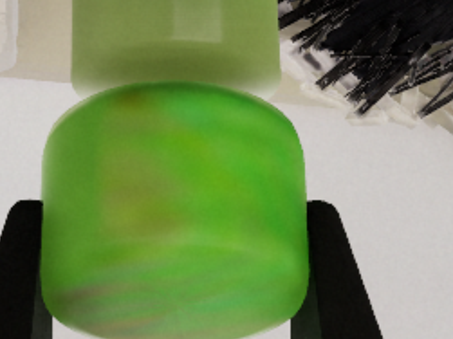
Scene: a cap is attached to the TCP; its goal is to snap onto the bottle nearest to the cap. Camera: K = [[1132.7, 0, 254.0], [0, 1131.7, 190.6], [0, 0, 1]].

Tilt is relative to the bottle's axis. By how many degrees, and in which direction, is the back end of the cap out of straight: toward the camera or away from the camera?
10°, toward the camera
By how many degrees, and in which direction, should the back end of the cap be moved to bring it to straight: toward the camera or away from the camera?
10°, away from the camera
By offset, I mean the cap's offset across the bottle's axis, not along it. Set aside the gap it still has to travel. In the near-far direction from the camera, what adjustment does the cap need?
Move it nearer the camera.
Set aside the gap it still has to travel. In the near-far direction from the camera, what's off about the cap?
It's too far from the camera.
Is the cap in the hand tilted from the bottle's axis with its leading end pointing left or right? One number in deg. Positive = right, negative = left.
0
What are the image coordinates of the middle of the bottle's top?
(176, 83)
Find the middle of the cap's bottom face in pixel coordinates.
(173, 153)
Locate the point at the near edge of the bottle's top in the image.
(176, 33)
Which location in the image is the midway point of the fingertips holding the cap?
(174, 215)
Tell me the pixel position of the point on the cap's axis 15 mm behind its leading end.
(175, 269)
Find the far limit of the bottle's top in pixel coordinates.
(177, 125)
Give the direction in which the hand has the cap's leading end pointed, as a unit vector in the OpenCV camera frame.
[-0.04, -0.87, 0.49]
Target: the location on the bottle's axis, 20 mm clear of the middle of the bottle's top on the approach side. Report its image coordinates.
(178, 248)
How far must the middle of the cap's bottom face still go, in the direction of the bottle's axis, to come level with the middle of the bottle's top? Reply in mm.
7.3 mm
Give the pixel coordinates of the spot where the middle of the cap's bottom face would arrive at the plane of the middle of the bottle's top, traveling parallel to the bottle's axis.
(173, 96)
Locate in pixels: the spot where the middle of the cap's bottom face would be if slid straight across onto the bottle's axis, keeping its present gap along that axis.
(177, 141)
